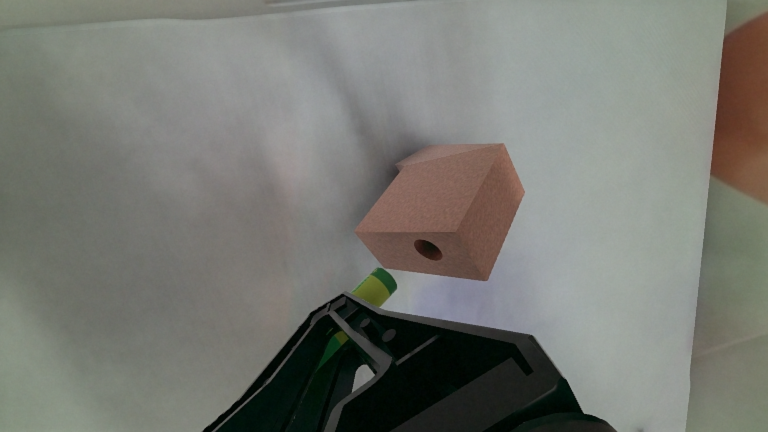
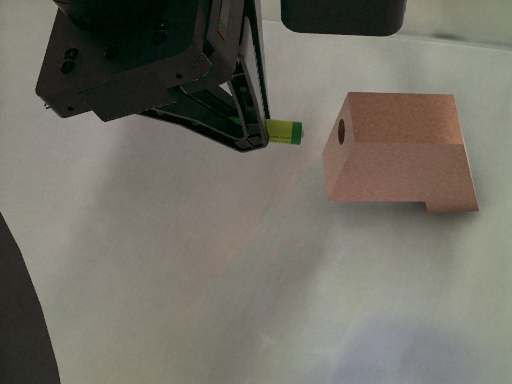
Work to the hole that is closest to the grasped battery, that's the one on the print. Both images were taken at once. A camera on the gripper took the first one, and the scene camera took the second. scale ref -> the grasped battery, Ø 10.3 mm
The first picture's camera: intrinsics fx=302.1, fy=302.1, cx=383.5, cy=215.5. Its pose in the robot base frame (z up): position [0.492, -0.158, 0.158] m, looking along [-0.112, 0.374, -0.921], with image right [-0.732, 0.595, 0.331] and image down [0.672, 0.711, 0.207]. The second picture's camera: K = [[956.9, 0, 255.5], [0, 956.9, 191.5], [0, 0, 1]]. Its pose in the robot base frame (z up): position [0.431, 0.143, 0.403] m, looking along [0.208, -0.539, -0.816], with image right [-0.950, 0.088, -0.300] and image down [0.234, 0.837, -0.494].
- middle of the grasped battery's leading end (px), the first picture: [388, 275]
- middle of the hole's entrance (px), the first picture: [427, 250]
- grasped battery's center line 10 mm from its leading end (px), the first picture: [369, 295]
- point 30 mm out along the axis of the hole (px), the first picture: [385, 322]
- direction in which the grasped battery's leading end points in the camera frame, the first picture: [0.67, -0.57, 0.48]
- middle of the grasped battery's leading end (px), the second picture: [303, 133]
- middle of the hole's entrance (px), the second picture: [341, 131]
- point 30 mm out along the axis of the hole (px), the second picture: [273, 130]
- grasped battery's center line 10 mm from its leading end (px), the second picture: [281, 131]
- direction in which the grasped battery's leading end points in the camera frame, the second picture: [1.00, 0.09, -0.01]
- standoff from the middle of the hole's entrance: 15 mm
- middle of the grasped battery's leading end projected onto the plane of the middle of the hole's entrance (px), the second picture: [336, 134]
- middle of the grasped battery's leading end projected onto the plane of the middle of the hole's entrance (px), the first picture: [409, 244]
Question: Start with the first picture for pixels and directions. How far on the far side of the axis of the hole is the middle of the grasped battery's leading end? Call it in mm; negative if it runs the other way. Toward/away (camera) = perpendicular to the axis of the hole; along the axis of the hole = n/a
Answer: 3
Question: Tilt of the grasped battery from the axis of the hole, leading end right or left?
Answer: right
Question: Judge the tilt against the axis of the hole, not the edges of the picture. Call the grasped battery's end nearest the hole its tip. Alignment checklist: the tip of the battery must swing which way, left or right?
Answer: left
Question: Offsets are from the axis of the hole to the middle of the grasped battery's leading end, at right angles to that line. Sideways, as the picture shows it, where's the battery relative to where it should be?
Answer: Too far left
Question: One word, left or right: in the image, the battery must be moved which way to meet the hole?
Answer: right
